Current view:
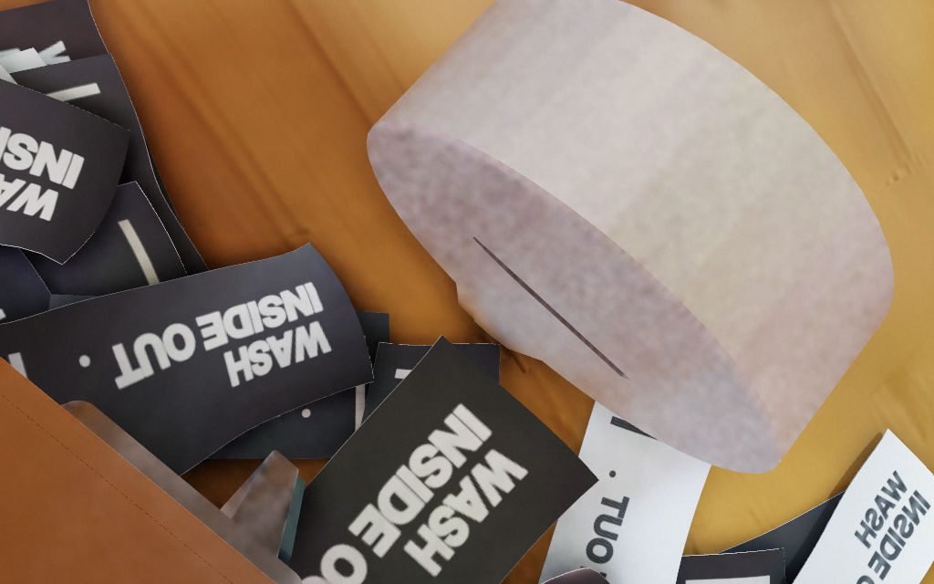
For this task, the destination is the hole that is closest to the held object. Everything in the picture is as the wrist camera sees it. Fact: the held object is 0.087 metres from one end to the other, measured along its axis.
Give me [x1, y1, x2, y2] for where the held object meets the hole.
[310, 54, 840, 584]
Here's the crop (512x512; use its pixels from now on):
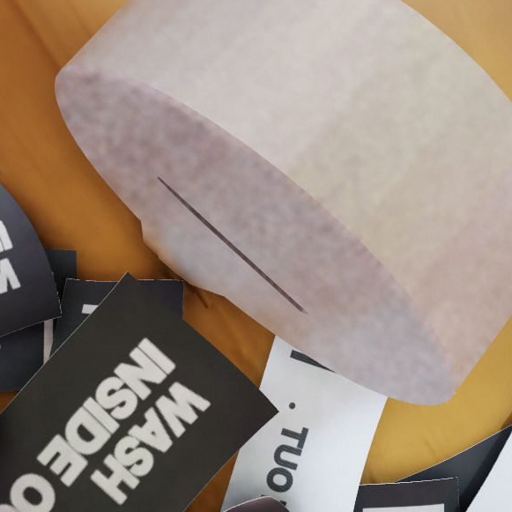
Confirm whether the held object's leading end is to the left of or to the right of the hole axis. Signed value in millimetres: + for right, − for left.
7.3
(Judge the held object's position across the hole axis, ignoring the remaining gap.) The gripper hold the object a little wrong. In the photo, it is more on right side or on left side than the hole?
Right side
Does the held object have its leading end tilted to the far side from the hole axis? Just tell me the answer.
No
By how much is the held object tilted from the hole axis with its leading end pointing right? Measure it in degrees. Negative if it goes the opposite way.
1
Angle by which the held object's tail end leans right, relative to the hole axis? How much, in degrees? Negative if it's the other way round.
-1
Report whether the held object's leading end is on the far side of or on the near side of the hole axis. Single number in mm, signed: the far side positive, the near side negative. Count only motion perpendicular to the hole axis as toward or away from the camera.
-1.0
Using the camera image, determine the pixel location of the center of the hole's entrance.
(232, 247)
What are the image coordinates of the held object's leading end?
(205, 338)
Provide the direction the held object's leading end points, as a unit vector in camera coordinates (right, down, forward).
[0.66, -0.74, 0.12]
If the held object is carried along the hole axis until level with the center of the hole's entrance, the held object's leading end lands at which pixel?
(262, 270)
